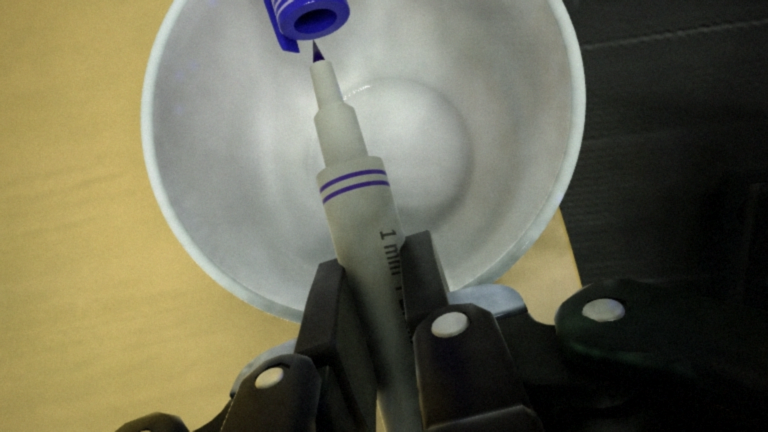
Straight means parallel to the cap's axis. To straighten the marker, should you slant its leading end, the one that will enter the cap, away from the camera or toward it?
toward
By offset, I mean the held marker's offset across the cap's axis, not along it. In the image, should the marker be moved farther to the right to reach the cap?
Yes
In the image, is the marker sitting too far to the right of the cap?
No
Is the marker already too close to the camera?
Yes
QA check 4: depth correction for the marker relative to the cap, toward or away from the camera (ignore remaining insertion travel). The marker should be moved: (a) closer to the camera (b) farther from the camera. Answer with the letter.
b
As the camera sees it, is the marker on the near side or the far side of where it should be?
the near side
